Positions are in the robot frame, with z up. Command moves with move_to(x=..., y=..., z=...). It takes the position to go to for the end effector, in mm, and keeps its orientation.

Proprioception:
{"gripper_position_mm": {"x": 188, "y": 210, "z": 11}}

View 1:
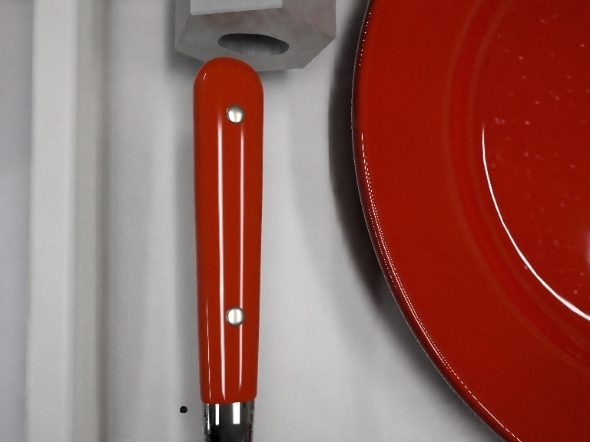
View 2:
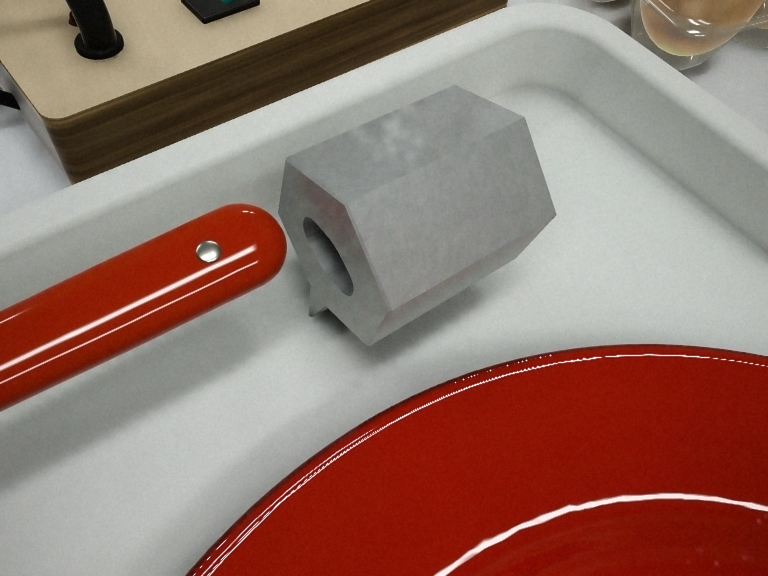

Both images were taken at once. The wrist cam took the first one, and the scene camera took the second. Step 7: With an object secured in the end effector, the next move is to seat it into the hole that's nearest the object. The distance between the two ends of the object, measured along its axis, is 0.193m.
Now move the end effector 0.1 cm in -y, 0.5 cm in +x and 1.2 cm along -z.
move_to(x=193, y=209, z=-1)
